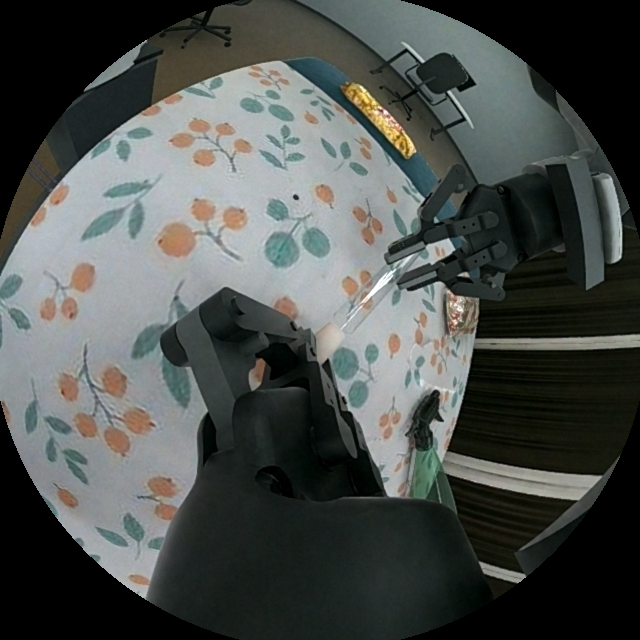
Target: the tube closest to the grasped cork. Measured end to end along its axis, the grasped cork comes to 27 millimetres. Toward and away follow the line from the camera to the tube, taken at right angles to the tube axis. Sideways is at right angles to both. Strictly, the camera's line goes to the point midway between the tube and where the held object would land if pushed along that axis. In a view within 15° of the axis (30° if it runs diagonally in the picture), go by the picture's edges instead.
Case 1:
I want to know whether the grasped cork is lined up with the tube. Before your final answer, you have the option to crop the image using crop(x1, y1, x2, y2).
crop(280, 290, 380, 390)
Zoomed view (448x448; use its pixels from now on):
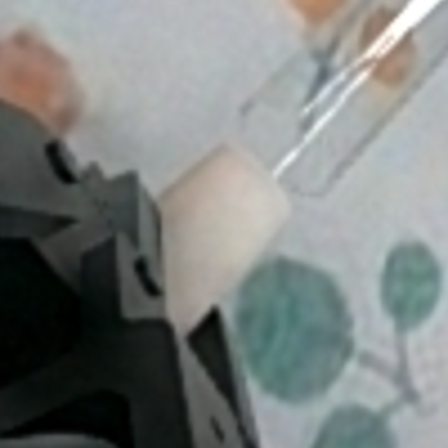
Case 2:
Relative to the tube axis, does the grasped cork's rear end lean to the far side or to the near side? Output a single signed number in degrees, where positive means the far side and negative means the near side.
12
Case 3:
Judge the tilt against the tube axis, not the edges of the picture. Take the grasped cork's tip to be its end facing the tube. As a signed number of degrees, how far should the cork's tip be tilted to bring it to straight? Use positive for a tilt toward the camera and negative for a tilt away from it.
-12°
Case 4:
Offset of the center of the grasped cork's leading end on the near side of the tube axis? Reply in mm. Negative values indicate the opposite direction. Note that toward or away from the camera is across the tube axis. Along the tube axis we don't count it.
-3.2
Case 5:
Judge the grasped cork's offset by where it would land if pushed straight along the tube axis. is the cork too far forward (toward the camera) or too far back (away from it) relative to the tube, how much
too far back, 3.2 mm
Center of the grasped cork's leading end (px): [255, 180]
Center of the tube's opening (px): [283, 148]
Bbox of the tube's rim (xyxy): [240, 105, 328, 190]
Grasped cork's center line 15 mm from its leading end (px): [188, 245]
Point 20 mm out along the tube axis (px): [204, 230]
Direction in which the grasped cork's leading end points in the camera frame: [0.70, -0.66, 0.28]
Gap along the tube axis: 5.8 mm
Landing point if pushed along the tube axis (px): [277, 157]
